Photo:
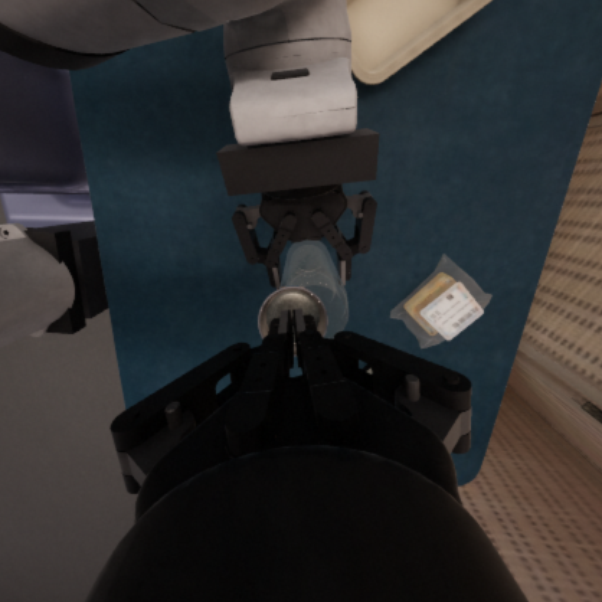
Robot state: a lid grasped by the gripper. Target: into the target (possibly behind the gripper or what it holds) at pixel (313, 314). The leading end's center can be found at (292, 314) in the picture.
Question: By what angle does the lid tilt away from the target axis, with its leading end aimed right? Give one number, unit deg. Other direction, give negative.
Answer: -2
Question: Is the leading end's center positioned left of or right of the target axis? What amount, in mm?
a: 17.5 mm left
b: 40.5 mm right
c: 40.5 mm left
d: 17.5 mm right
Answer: a
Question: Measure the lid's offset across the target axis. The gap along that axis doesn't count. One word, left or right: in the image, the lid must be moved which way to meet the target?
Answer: right
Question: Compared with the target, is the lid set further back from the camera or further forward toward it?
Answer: Further forward
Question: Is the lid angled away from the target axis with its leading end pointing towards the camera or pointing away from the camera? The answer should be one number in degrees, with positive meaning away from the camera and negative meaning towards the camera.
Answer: 15
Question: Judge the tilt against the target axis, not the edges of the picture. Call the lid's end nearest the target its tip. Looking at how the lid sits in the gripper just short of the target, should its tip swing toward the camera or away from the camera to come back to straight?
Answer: Its tip should swing 15° toward the camera.
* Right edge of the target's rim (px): (345, 313)
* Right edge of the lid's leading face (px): (322, 313)
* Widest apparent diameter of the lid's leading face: 59 px
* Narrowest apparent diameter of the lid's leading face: 58 px
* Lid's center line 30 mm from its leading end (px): (293, 324)
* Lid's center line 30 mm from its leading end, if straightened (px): (291, 335)
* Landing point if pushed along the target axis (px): (293, 307)
